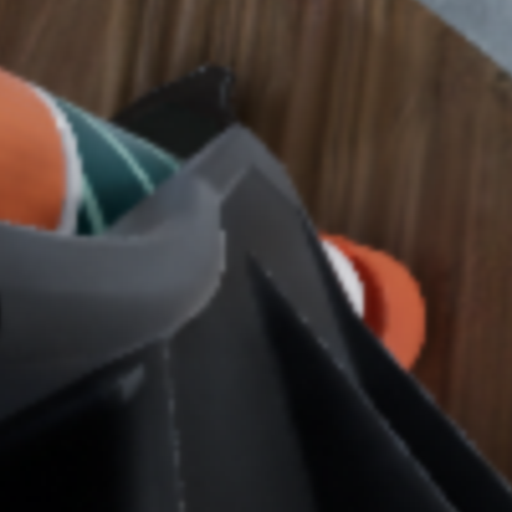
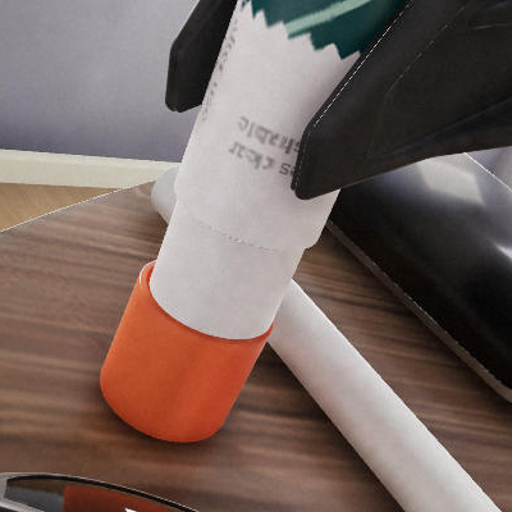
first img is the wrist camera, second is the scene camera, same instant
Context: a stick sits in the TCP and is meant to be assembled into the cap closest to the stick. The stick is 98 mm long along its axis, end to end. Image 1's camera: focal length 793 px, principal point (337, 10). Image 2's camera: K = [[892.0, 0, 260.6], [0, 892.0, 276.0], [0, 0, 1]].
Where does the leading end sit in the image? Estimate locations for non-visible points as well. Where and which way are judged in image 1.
(298, 307)

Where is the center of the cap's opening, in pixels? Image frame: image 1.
(315, 313)

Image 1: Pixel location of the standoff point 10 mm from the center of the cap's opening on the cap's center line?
(291, 311)

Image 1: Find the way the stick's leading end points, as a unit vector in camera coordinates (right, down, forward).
[0.34, 0.41, 0.84]

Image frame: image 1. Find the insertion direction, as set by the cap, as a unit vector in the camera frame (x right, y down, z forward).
[0.36, 0.37, 0.86]

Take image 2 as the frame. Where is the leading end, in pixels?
(211, 299)

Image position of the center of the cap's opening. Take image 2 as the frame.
(208, 298)

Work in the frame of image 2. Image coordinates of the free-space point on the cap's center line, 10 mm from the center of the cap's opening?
(228, 254)

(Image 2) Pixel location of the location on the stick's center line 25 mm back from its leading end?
(258, 179)

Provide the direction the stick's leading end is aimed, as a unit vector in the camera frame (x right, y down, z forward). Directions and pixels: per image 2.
[-0.34, 0.82, 0.46]

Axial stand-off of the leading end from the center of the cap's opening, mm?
1.6 mm

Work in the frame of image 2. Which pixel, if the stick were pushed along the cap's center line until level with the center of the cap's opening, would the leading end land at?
(208, 306)

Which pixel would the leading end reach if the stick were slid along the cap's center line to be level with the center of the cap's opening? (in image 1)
(302, 308)

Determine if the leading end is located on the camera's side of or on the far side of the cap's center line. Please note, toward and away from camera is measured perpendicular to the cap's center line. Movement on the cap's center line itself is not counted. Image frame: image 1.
Far side

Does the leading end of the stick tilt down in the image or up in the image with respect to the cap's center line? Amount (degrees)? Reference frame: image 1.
3 deg down

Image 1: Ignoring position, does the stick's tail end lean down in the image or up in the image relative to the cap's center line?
Up

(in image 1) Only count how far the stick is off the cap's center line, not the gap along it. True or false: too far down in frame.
False

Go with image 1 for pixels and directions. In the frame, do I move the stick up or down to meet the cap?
down
